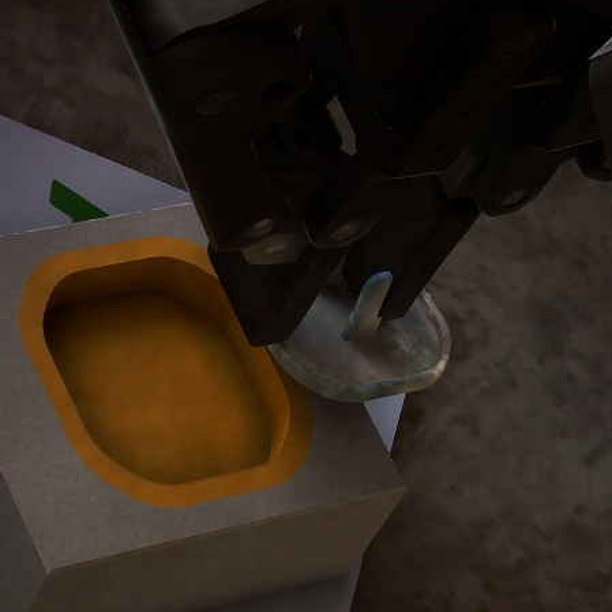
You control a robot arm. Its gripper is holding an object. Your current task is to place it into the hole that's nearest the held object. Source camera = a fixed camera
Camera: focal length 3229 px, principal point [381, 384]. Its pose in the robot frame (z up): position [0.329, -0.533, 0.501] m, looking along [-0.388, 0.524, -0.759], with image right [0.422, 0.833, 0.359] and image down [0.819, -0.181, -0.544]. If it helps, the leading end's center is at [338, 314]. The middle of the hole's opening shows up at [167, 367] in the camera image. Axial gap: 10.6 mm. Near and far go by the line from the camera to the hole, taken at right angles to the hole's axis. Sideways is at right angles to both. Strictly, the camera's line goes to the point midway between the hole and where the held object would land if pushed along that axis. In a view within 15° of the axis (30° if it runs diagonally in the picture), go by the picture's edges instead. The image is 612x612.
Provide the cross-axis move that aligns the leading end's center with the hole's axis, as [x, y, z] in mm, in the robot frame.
[-2.2, -29.6, 0.0]

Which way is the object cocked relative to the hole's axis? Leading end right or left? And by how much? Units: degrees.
right, 6°

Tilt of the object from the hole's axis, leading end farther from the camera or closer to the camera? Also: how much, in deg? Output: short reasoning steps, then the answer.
Leading end at [338, 314]
10 mm back along its center line: [355, 275]
If it were straight, that would be at [358, 282]
The difference has a component of 4.4 px farther from the camera
At about 4.31 px/mm, that's 4.4 / 4.31 = 1.0 mm
Its upper end leans asin(1.0 / 10) = 6° that way, so its leading end points closer to the camera
Final answer: closer, 6°

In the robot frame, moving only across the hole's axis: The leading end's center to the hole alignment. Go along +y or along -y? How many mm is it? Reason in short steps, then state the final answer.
Move right ≈ -20.8 mm, along [0.76, 0.64, 0.00]
Move farther from the camera ≈ -21.2 mm, along [-0.64, 0.76, 0.00]
y: -20.8 × 0.64 + -21.2 × 0.76 = -29.4 mm
Final answer: -y, 29.4 mm

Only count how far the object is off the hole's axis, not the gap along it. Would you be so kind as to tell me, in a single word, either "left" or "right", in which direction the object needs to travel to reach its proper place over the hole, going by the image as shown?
left

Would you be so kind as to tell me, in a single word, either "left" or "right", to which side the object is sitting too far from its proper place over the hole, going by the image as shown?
right

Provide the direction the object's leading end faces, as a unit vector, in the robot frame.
[0.14, -0.02, -0.99]

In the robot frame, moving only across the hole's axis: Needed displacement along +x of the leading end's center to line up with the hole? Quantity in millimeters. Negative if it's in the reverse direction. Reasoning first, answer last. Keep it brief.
Move right ≈ -20.8 mm, along [0.76, 0.64, 0.00]
Move farther from the camera ≈ -21.2 mm, along [-0.64, 0.76, 0.00]
x: -20.8 × 0.76 + -21.2 × -0.64 = -2.2 mm
Final answer: -2.2

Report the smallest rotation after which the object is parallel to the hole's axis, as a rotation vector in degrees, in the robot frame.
[1, 8, 0]

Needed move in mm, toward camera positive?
21.2 mm

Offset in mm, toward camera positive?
-21.2 mm

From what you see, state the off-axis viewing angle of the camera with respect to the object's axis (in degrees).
47°

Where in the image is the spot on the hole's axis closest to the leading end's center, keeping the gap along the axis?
[186, 333]

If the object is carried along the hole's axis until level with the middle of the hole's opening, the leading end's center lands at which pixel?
[317, 348]
